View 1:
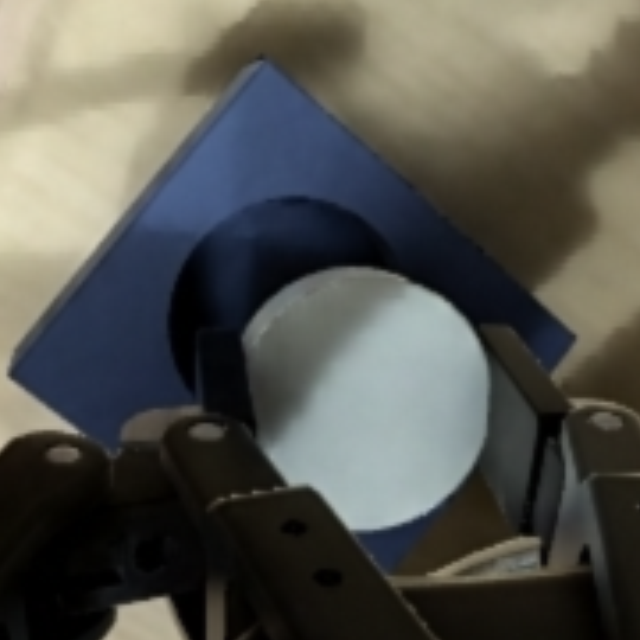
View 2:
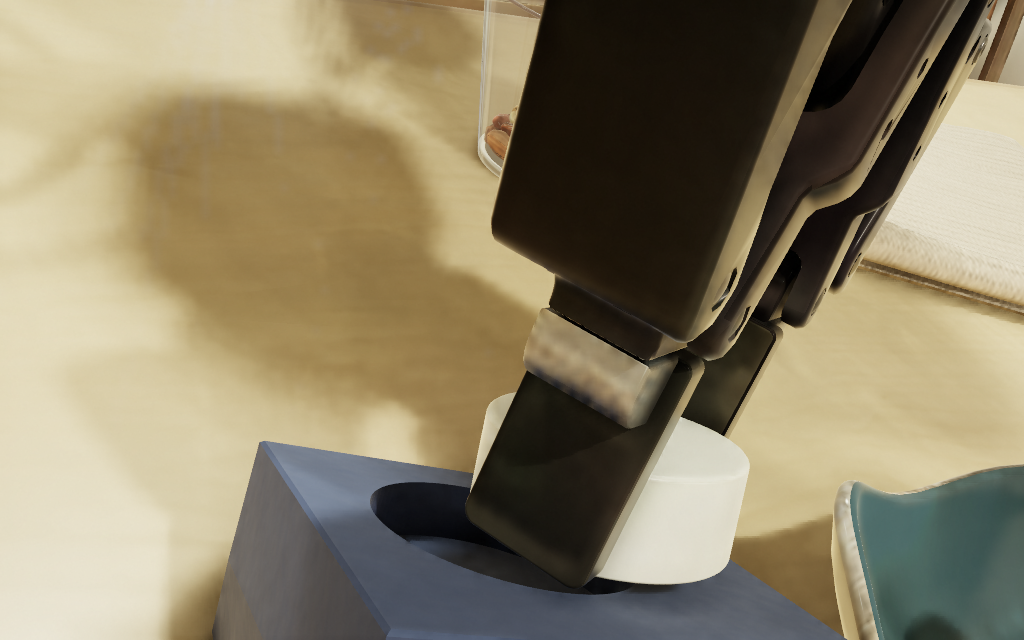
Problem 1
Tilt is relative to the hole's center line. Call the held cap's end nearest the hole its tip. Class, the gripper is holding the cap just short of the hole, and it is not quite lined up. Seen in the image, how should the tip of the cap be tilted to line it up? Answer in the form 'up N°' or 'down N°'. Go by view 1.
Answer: up 3°
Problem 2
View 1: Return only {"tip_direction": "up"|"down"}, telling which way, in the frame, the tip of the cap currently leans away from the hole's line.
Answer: {"tip_direction": "down"}
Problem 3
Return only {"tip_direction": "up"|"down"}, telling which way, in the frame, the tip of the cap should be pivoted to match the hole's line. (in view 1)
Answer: {"tip_direction": "up"}
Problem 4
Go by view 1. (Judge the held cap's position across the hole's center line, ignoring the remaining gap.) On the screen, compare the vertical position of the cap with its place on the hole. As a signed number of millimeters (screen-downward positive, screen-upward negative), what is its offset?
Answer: +12 mm
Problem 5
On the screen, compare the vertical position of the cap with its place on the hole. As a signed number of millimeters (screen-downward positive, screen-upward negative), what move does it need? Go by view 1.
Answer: -12 mm
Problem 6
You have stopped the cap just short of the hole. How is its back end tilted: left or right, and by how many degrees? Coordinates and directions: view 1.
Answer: Left, 6°
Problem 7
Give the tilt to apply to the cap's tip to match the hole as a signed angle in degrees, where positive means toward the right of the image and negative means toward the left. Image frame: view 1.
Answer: -6°
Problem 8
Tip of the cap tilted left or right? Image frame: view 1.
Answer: Right
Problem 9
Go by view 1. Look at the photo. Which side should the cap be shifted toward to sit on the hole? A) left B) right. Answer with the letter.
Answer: A
